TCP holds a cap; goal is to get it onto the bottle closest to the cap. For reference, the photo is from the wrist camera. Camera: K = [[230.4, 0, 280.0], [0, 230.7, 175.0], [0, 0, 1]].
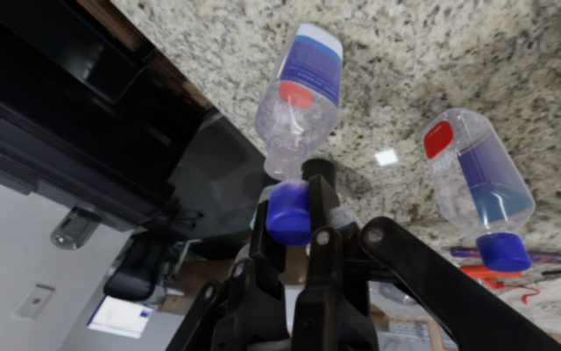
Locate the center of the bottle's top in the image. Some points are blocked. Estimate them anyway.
[281, 169]

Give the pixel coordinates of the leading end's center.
[295, 199]

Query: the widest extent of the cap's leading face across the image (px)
52

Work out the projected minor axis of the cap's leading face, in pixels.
38

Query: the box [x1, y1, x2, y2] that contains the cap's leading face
[269, 178, 321, 216]

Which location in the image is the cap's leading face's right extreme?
[320, 203]

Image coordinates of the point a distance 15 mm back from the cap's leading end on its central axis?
[294, 218]

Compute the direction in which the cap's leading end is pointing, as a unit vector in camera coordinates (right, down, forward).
[0.07, -0.61, 0.79]

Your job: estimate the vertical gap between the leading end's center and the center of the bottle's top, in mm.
24.9

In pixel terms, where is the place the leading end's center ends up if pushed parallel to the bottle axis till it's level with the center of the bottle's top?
[301, 167]

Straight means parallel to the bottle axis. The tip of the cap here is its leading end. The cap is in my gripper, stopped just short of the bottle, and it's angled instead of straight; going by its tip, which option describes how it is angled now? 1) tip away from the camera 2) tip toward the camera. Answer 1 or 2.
1

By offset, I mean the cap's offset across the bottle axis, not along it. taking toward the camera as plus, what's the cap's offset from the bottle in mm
+6.6 mm

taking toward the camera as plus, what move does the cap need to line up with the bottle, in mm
-6.6 mm

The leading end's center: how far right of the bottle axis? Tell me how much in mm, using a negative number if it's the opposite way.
12.2

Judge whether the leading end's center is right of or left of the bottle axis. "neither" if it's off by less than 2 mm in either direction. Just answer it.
Right

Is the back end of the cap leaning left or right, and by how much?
Right, 6°

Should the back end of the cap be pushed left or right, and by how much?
Left, 6°
